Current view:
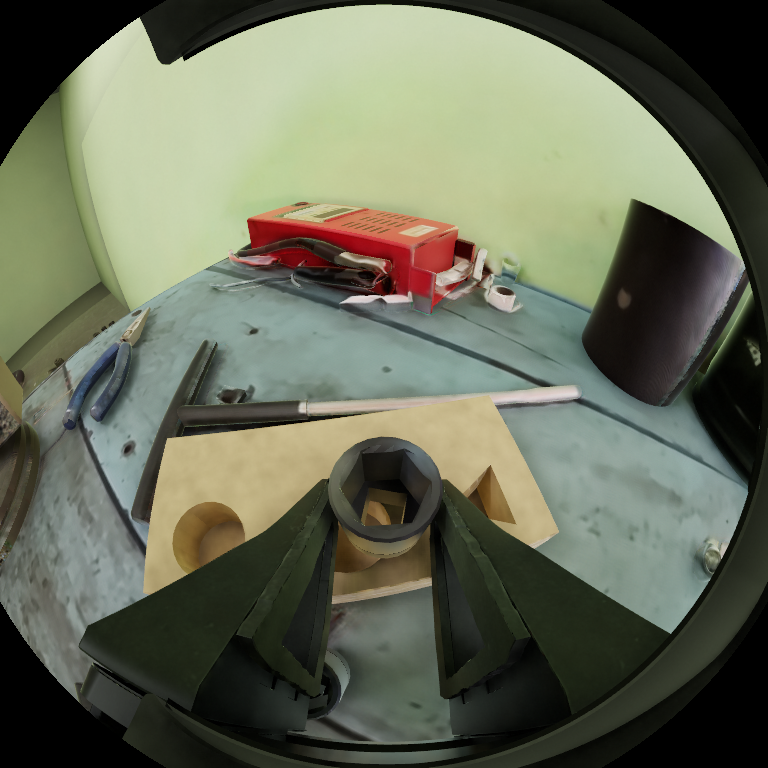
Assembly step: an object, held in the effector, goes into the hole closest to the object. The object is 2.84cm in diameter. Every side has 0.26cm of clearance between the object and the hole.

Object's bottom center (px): (383, 520)
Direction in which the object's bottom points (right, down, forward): [-0.01, 0.63, 0.78]
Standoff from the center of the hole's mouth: 4.3 mm
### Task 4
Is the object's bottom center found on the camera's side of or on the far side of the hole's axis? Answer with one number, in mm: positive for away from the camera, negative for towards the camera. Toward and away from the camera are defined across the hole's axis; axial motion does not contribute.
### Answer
+0.6
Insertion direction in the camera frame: [-0.02, 0.71, 0.71]
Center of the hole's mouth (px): (345, 529)
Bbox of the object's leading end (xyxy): [343, 483, 423, 558]
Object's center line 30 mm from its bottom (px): (385, 495)
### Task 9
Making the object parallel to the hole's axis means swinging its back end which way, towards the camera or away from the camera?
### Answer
Away
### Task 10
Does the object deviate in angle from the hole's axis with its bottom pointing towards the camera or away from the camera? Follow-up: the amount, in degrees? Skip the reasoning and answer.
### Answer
Away, 6°
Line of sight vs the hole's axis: 19°
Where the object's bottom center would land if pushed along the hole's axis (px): (383, 523)
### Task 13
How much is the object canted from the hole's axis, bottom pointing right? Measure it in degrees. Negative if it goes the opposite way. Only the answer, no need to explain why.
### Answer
+1
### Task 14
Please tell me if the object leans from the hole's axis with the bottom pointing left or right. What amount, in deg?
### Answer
Right, 1°
